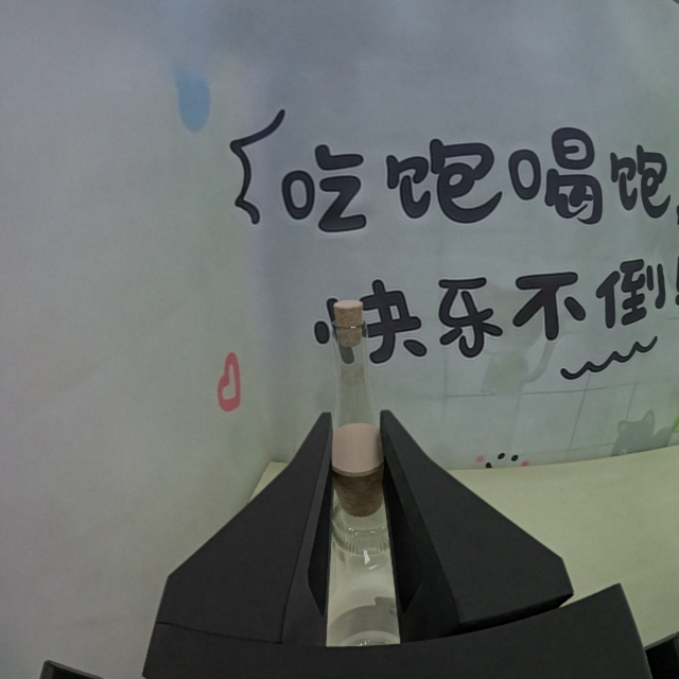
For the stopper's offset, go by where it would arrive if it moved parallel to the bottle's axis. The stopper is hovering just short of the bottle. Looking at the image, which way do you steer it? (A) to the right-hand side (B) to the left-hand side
A
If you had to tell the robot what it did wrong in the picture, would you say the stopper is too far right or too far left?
I'd say it's too far left.
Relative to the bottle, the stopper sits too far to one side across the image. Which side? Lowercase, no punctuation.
left
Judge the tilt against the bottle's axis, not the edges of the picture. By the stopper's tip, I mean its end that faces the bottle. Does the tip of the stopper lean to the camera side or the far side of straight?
It leans to the far side, by 10°.
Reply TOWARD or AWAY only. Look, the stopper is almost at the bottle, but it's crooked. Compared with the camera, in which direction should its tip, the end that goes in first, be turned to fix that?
TOWARD
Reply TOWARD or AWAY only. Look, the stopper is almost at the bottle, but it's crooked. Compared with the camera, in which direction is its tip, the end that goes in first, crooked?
AWAY
